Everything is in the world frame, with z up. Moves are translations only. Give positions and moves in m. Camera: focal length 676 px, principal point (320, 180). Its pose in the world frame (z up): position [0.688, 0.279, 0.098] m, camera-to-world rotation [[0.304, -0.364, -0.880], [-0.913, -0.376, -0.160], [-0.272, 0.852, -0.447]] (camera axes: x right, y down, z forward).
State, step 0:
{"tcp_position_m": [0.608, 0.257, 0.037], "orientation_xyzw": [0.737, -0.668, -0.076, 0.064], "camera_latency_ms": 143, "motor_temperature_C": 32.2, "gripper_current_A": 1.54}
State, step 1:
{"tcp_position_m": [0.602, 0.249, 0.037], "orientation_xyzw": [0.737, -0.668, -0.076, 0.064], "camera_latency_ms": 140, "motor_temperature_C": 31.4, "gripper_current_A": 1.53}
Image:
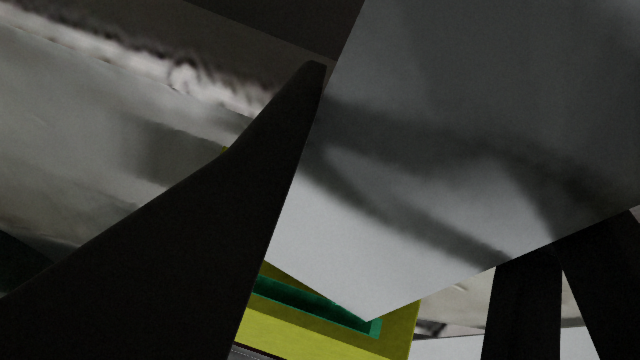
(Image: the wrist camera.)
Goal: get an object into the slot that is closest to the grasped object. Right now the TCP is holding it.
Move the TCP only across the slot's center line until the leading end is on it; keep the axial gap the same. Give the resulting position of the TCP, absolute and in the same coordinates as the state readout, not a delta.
[0.602, 0.246, 0.040]
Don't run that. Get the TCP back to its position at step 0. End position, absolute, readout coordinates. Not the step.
[0.608, 0.257, 0.037]
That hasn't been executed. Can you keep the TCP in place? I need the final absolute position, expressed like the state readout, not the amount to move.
[0.602, 0.249, 0.037]
